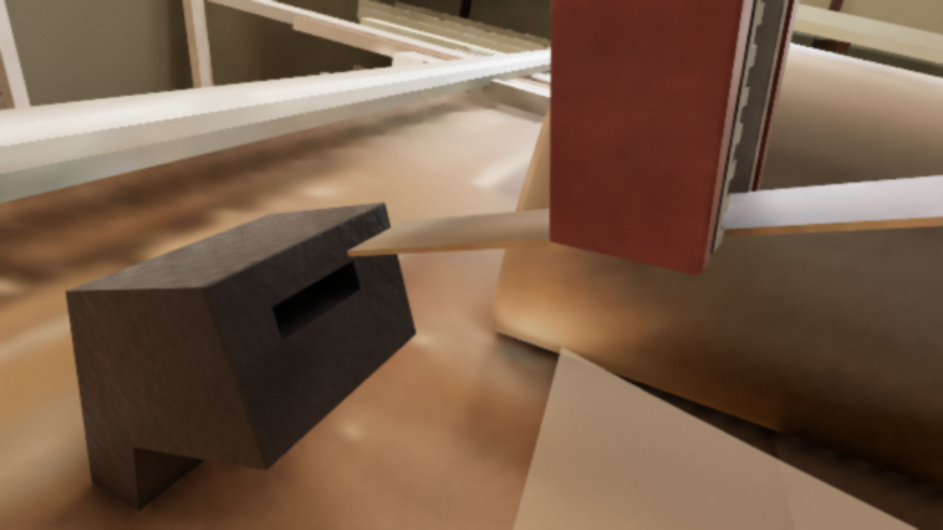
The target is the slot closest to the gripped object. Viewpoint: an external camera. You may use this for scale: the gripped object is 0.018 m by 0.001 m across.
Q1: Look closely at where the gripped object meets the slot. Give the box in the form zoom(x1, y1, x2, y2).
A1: zoom(190, 10, 610, 430)
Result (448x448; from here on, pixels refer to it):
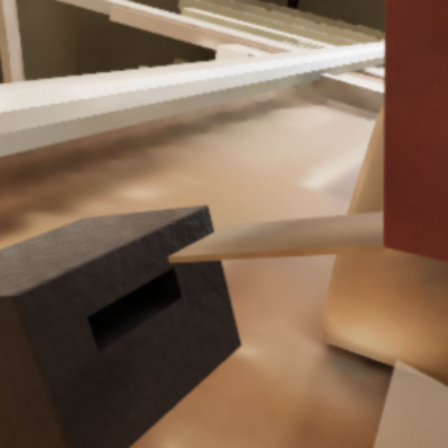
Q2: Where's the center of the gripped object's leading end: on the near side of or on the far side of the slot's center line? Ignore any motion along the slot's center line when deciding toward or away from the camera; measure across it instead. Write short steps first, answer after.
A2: Leading end at (200, 242), slot at (139, 306)
Gap along the axis ≈ 12.8 mm
Pushed straight in, it lands at (141, 246)
Its miss has a component of 5.1 px to the far side
Scale that way ≈ 3.9 px/mm
Offset = 5.1 / 3.9 = 1.3 mm
So: Far side
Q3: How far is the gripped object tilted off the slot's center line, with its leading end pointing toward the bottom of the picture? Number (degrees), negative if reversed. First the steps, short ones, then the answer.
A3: Leading end at (200, 242)
30 mm back along its center line: (368, 230)
If it were straight, that would be at (369, 230)
The difference has a component of 0.3 px toward the bottom of the picture
At about 6.88 px/mm, that's 0.3 / 6.88 = 0.0 mm
Its rear end leans asin(0.0 / 30) = 0° that way
So: 0
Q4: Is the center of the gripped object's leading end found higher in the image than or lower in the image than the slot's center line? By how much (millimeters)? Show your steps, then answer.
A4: Leading end at (200, 242), slot at (139, 306)
Gap along the axis ≈ 12.8 mm
Pushed straight in, it lands at (141, 246)
Its miss has a component of 59.4 px toward the top of the picture
Scale that way ≈ 5.65 px/mm
Offset = 59.4 / 5.65 = 10.5 mm
So: 10.5 mm higher
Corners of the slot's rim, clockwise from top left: (87, 317), (174, 267), (182, 297), (98, 352)
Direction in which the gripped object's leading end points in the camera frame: [-0.89, 0.03, 0.46]
